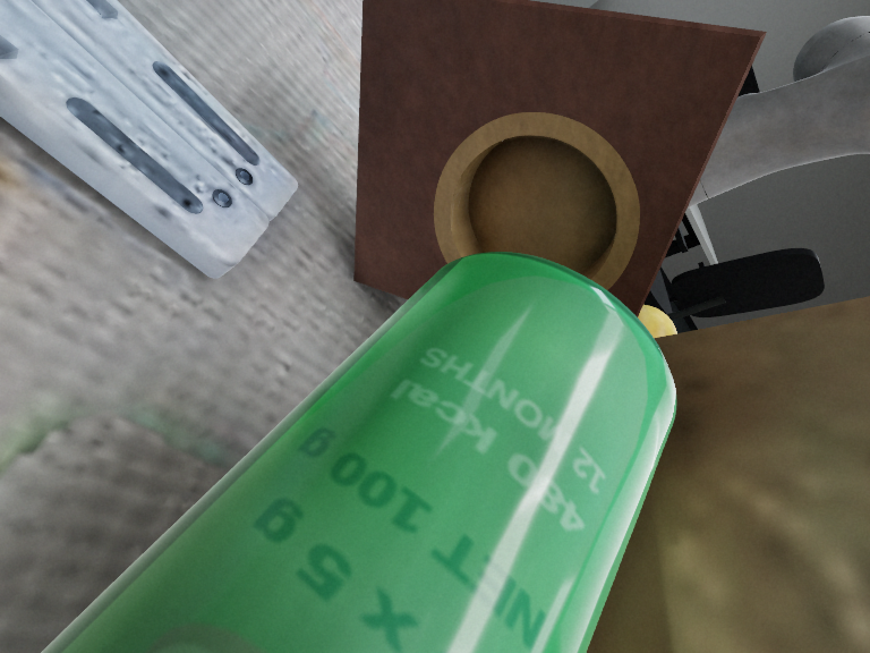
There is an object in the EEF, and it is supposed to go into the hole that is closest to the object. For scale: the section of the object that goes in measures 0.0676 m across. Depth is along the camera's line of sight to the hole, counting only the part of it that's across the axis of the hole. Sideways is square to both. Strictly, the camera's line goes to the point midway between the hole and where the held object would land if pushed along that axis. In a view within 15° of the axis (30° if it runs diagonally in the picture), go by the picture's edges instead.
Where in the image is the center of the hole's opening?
(527, 224)
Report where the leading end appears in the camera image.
(535, 360)
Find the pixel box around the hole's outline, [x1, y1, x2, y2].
[450, 135, 616, 300]
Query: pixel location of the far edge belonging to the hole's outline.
(491, 288)
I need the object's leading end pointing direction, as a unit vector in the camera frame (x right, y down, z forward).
[0.57, -0.61, 0.55]
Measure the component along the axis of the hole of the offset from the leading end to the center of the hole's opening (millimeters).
83.1 mm
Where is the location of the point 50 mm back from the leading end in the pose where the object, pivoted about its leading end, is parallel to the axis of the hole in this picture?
(468, 515)
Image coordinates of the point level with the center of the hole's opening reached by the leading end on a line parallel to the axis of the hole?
(582, 251)
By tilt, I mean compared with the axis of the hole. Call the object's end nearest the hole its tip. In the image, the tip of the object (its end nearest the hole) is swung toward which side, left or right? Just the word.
right
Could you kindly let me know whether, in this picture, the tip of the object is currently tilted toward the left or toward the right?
The tip is tilted toward the right.
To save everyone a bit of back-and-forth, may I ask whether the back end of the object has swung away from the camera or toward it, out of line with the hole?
Away
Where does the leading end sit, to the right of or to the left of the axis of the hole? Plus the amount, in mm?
right, 24.4 mm
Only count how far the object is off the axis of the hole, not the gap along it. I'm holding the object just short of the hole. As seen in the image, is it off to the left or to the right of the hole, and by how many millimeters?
To the right, 24.4 mm
